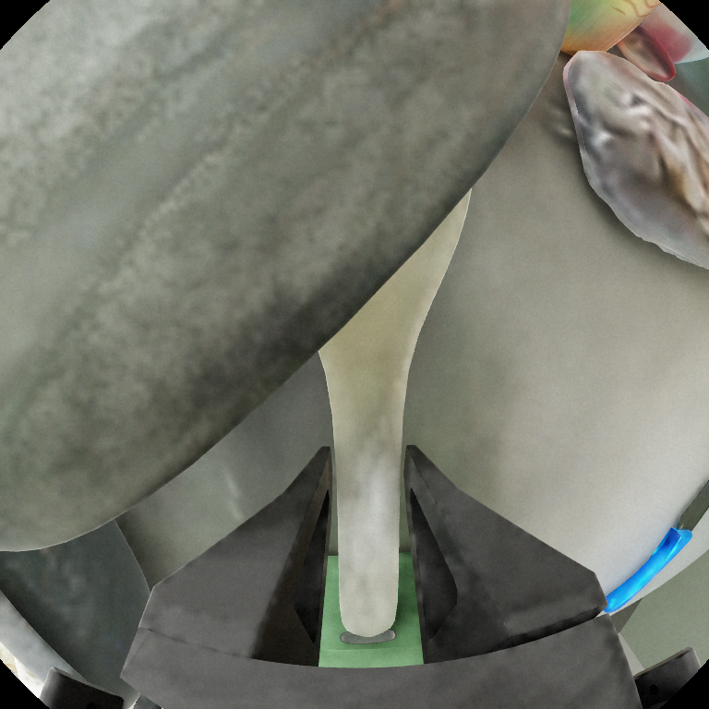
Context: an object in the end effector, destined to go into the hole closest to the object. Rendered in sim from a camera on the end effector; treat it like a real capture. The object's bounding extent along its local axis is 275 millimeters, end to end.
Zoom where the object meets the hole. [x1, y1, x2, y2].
[310, 520, 480, 690]
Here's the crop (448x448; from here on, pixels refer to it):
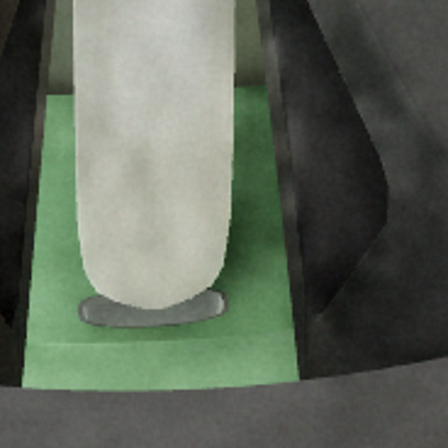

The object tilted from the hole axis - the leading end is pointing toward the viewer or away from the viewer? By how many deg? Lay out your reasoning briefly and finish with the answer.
If it were straight, the object would be seen about 32° from end-on
It's seen about 32° from end-on
Its back end leans 32 - 32 = 0°
Final answer: 0 deg

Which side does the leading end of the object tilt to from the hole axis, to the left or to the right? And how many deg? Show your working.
Leading end at (153, 293)
50 mm back along its center line: (154, 133)
If it were straight, that would be at (152, 136)
The difference has a component of 1.9 px to the right
At about 6.44 px/mm, that's 1.9 / 6.44 = 0.3 mm
Its back end leans asin(0.3 / 50) = 0° that way
Final answer: 0 deg

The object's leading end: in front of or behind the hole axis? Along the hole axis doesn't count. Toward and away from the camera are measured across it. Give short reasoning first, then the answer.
Leading end at (153, 293), hole at (153, 307)
Gap along the axis ≈ 3.4 mm
Pushed straight in, it lands at (153, 301)
Its miss has a component of 6.0 px away from the viewer
Scale that way ≈ 3.95 px/mm
Offset = 6.0 / 3.95 = 1.5 mm
Final answer: Behind

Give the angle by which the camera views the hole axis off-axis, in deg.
31
